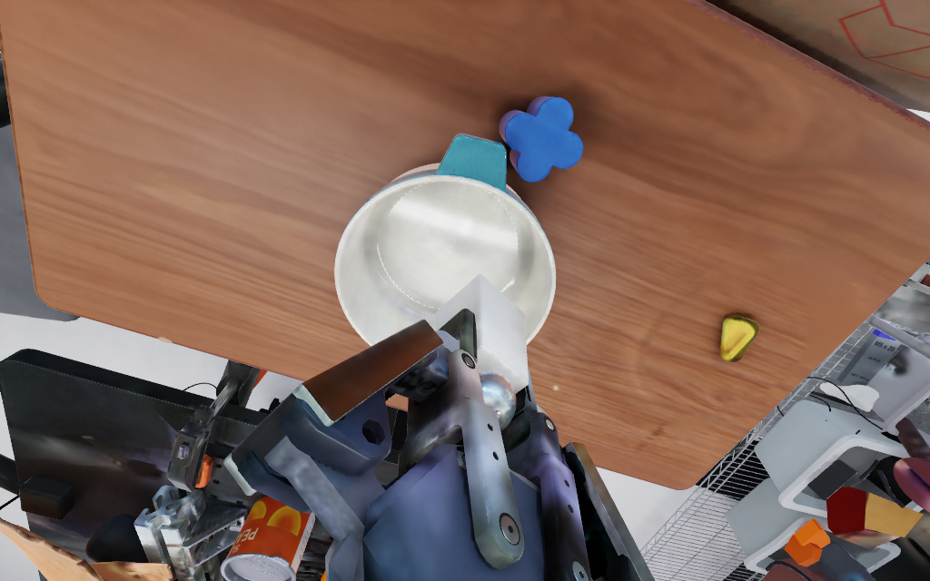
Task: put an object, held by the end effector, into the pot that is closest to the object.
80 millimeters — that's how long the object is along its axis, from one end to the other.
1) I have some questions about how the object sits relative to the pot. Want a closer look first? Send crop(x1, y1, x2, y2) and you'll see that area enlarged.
crop(340, 90, 770, 520)
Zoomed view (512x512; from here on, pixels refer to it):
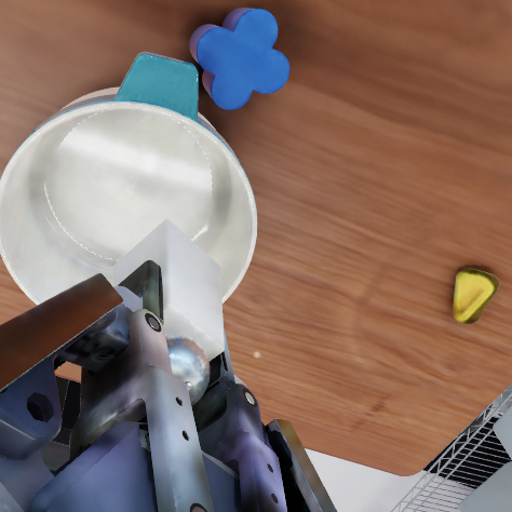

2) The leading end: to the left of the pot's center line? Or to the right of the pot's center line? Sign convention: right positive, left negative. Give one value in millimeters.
19.3

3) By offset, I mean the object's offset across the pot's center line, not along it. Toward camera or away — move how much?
8.1 mm toward the camera.

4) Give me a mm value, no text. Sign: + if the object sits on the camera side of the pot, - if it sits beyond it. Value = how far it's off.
-8.1

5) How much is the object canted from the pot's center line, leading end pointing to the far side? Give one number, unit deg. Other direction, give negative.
0.3

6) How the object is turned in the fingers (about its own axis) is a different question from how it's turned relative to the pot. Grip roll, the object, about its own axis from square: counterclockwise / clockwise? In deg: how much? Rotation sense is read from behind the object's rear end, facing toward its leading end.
Clockwise, 0.7 degrees

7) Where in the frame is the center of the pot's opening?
x=126, y=236

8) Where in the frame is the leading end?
x=166, y=266

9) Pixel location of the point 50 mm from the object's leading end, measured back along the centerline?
x=169, y=336

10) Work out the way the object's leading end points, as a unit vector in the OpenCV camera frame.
[0.01, -0.46, 0.89]

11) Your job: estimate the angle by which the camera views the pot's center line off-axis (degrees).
28.0 degrees

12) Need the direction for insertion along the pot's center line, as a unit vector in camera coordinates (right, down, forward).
[0.01, -0.47, 0.88]

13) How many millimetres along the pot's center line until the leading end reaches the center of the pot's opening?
12.1 mm

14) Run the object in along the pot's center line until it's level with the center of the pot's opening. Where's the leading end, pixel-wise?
x=165, y=252
